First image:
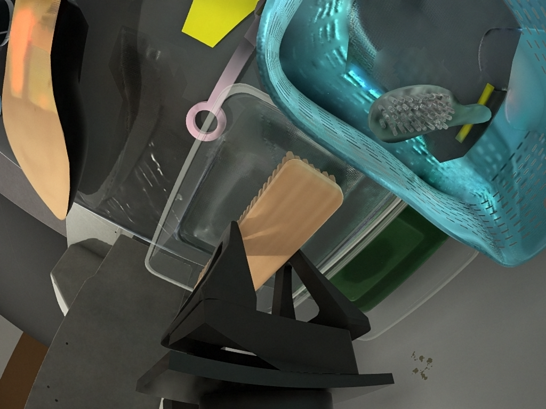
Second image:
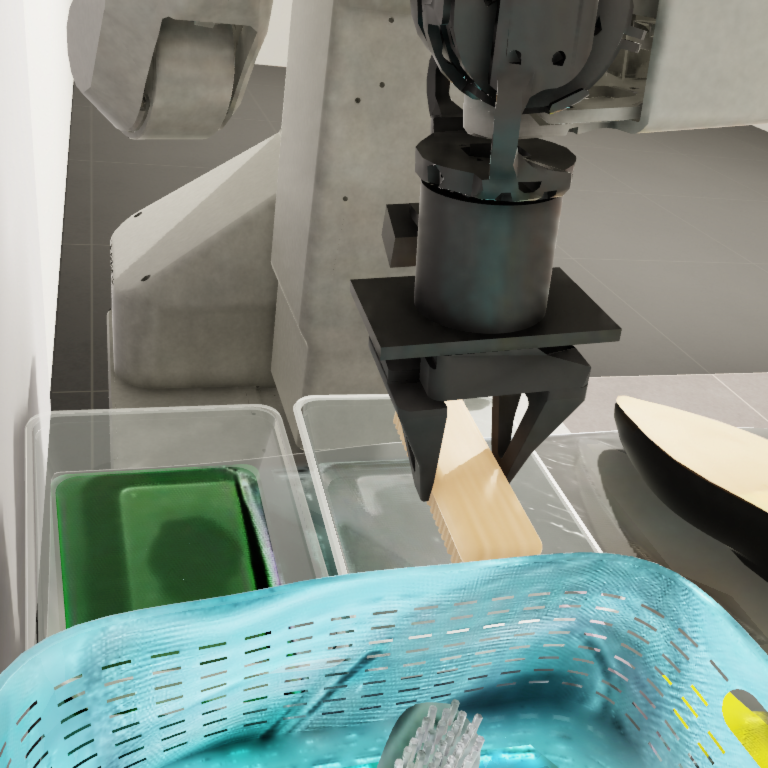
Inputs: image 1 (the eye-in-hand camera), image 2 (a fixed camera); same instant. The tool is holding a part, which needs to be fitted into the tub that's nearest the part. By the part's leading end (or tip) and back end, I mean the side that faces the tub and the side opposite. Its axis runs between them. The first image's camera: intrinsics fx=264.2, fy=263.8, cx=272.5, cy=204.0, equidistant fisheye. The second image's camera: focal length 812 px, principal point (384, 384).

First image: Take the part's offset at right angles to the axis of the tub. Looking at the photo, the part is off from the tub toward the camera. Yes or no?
Yes
